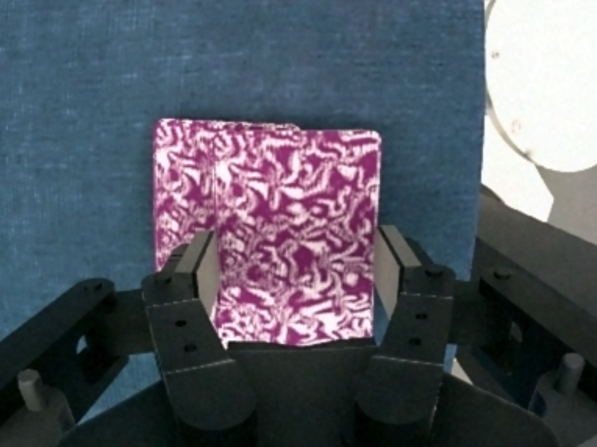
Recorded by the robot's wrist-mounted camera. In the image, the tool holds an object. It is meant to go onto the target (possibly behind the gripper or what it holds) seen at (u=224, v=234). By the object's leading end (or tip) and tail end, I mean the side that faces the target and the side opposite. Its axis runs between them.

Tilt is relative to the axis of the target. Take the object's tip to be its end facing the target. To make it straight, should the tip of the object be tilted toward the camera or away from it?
The tip should be tilted 5° away from the camera.

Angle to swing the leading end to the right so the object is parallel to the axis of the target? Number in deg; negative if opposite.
1

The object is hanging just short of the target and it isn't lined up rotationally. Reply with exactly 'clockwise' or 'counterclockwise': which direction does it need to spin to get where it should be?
clockwise

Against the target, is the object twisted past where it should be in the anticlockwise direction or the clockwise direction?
anticlockwise
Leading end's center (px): [296, 251]
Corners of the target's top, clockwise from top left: [156, 118], [305, 126], [290, 335], [155, 322]
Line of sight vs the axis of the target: 18°
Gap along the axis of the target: 12.9 mm
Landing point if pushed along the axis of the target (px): [295, 241]
